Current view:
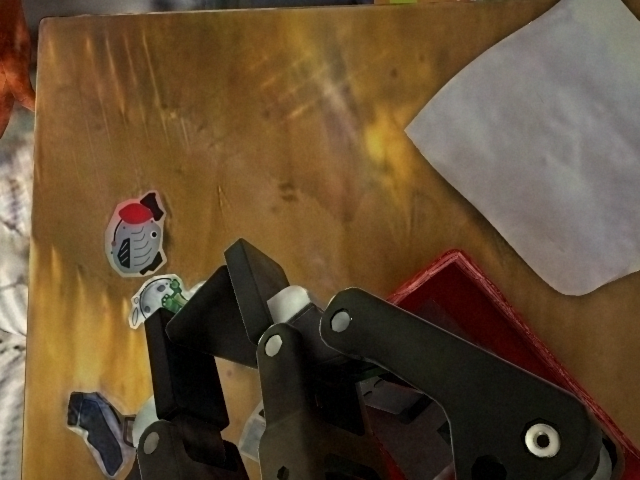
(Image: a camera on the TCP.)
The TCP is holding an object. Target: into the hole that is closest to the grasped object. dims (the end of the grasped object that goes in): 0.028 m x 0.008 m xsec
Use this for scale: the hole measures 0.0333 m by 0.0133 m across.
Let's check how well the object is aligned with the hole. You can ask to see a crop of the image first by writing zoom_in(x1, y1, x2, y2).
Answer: zoom_in(350, 340, 460, 450)
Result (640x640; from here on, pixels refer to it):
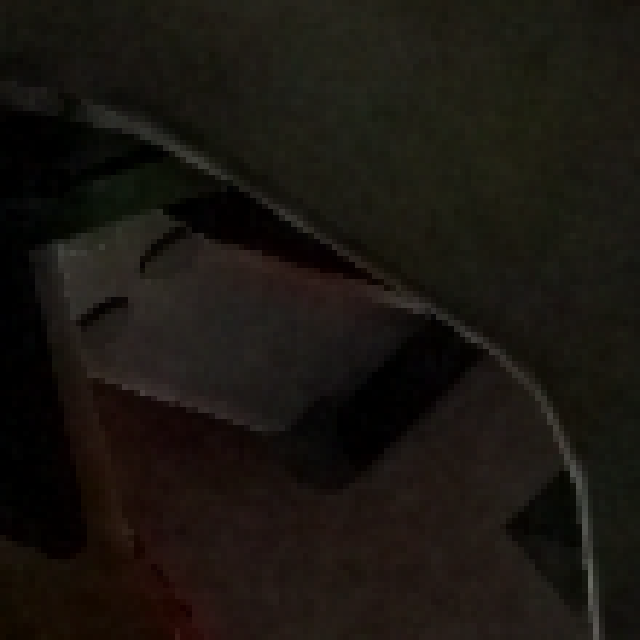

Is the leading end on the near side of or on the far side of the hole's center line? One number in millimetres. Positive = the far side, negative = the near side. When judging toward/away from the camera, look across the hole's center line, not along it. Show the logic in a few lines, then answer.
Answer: Leading end at (362, 306), hole at (404, 326)
Gap along the axis ≈ 4.2 mm
Pushed straight in, it lands at (378, 312)
Its miss has a component of 30.0 px to the far side
Scale that way ≈ 10.83 px/mm
Offset = 30.0 / 10.83 = 2.8 mm
Final answer: 2.8

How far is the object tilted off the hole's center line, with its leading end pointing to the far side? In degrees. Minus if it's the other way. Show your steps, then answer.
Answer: Leading end at (362, 306)
30 mm back along its center line: (220, 246)
If it were straight, that would be at (234, 255)
The difference has a component of 16.3 px to the far side
At about 11.54 px/mm, that's 16.3 / 11.54 = 1.4 mm
Its tail end leans asin(1.4 / 30) = 3° that way, so its leading end points to the near side
Final answer: -3
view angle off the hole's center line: 20 degrees
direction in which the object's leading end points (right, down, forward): [0.51, 0.38, 0.77]
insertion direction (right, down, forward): [0.48, 0.36, 0.80]
